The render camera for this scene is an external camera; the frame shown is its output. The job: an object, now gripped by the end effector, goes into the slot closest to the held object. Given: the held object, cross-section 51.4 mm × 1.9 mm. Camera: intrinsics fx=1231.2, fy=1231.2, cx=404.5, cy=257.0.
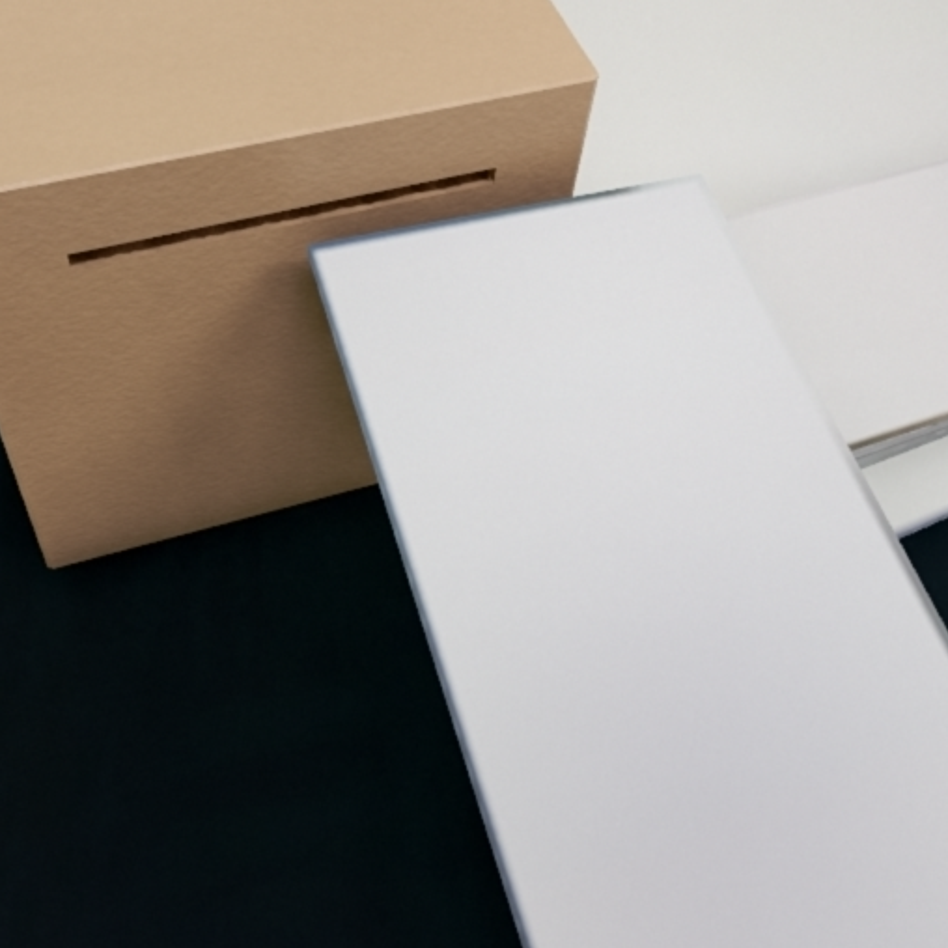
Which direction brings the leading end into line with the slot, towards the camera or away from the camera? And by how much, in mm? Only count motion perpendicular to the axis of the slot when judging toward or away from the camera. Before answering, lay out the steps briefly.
Leading end at (509, 210), slot at (291, 217)
Gap along the axis ≈ 4.2 mm
Pushed straight in, it lands at (497, 186)
Its miss has a component of 56.8 px away from the camera
Scale that way ≈ 5.31 px/mm
Offset = 56.8 / 5.31 = 10.7 mm
So: Towards, 10.7 mm
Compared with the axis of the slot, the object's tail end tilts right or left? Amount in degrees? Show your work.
Leading end at (509, 210)
50 mm back along its center line: (672, 592)
If it were straight, that would be at (696, 564)
The difference has a component of 29.2 px left
At about 9.96 px/mm, that's 29.2 / 9.96 = 2.9 mm
Its tail end leans asin(2.9 / 50) = 3° that way, so its leading end points right
So: Left, 3°
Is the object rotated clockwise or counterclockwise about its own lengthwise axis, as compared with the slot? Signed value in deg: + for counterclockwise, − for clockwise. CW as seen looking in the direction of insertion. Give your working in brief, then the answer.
Across its leading end, its midline runs from (307, 249) to (696, 173)
Matched to the slot, that would run from (307, 249) to (696, 173)
So it's rolled about 0°
So: 0
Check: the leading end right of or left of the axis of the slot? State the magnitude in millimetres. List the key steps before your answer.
Leading end at (509, 210), slot at (291, 217)
Gap along the axis ≈ 4.2 mm
Pushed straight in, it lands at (497, 186)
Its miss has a component of 200.5 px right
Scale that way ≈ 8.17 px/mm
Offset = 200.5 / 8.17 = 24.5 mm
So: Right, 24.5 mm
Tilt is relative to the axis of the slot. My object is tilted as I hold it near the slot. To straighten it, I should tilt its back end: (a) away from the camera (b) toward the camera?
b
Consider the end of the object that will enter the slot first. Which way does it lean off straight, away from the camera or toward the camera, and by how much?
Toward the camera, 6°
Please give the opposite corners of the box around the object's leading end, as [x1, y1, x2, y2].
[307, 168, 698, 254]
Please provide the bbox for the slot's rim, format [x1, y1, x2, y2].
[67, 167, 496, 270]
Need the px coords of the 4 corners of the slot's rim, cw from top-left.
(67, 254), (496, 167), (493, 183), (70, 270)
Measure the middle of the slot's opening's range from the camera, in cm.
14.7 cm
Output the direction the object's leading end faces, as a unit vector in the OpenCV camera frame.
[-0.29, -0.80, 0.52]
